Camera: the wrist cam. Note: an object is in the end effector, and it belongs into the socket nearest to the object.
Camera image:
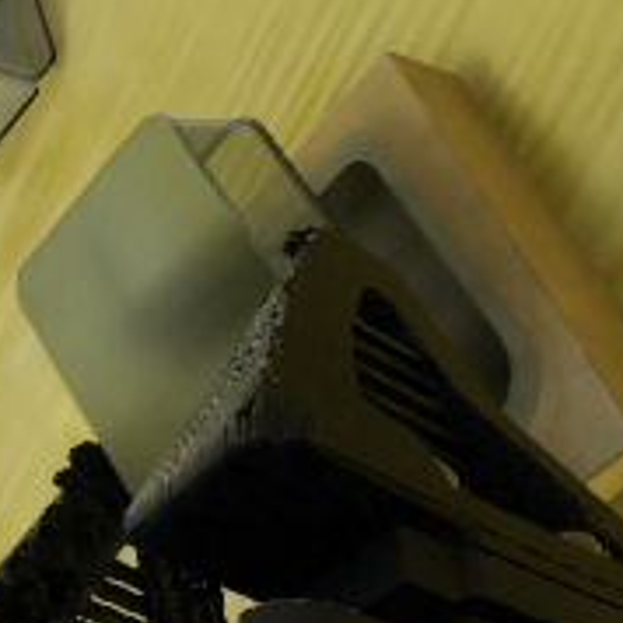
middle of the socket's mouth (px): x=351, y=351
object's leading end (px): x=256, y=324
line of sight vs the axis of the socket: 39.7°
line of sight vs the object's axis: 37.1°
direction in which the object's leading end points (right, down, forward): [0.61, 0.06, 0.79]
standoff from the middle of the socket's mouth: 25 mm
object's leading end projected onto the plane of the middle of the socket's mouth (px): x=350, y=329
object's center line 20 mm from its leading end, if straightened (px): x=168, y=319
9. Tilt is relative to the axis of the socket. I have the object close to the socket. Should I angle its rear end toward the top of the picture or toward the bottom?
Top
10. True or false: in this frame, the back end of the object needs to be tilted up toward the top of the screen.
True
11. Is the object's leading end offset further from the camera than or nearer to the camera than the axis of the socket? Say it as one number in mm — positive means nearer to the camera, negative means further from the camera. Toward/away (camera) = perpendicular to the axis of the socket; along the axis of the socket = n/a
0
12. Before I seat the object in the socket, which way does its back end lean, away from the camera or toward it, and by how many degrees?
Toward the camera, by 8.7 degrees.
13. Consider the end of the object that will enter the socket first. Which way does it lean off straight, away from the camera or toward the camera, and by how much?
Away from the camera, 8.7°
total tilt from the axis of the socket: 13.4°
